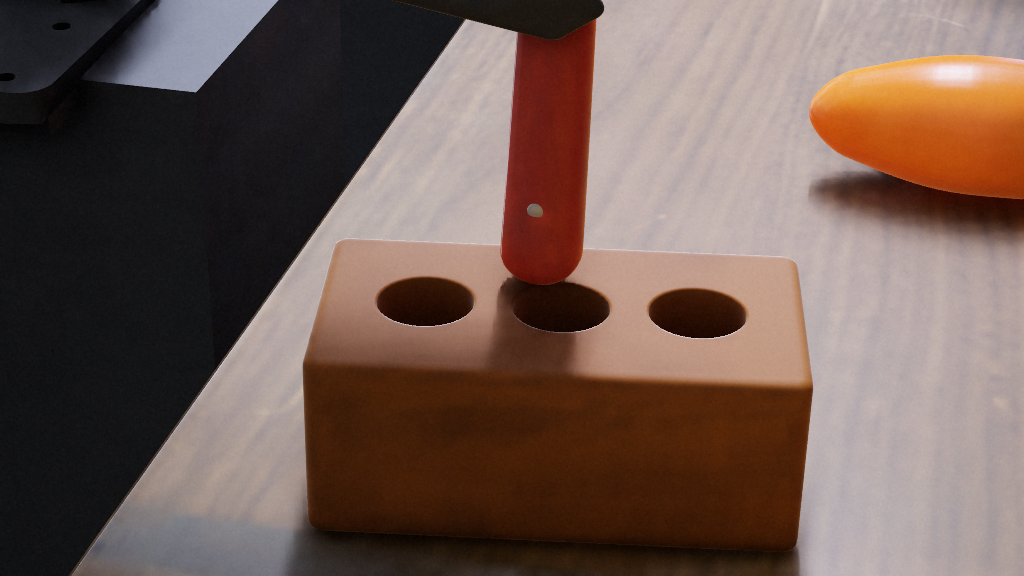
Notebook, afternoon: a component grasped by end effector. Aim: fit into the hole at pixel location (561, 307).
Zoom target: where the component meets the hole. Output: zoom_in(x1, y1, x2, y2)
zoom_in(350, 10, 740, 400)
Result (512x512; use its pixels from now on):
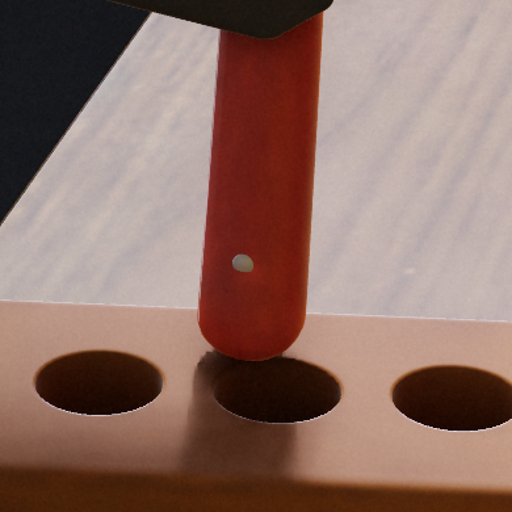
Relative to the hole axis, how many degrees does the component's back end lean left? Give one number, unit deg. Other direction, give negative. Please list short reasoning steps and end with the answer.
Lower end at [249, 349]
30 mm back along its center line: [256, 180]
If it were straight, that would be at [252, 178]
The difference has a component of 4.2 px right
At about 6.52 px/mm, that's 4.2 / 6.52 = 0.6 mm
Its back end leans asin(0.6 / 30) = 1° that way, so its lower end points left
Final answer: -1
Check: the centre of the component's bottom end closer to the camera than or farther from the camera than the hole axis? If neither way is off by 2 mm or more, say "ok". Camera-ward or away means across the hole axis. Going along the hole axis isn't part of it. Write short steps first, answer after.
Lower end at [249, 349], hole at [277, 390]
Gap along the axis ≈ 1.7 mm
Pushed straight in, it lands at [249, 358]
Its miss has a component of 31.0 px farther from the camera
Scale that way ≈ 3.14 px/mm
Offset = 31.0 / 3.14 = 9.9 mm
Final answer: farther
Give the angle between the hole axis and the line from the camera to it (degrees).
60°
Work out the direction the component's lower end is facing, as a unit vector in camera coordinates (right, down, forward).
[-0.03, 0.86, 0.51]
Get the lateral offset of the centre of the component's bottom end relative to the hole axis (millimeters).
10.9 mm
